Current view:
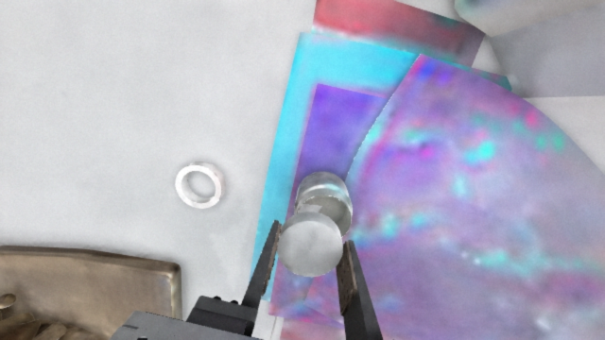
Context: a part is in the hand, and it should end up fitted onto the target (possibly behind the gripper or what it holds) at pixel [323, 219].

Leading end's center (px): (309, 238)
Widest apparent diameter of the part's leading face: 62 px
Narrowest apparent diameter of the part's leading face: 53 px
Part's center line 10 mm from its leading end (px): (309, 246)
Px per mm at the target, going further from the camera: 1.1
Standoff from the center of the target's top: 0.0061 m
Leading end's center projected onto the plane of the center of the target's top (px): (309, 234)
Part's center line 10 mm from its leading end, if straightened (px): (309, 246)
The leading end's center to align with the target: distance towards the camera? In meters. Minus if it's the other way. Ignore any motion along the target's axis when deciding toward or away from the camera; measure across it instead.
+0.0135
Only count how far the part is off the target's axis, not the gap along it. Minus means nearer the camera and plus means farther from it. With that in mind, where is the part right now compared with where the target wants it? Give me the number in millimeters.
+13.5 mm
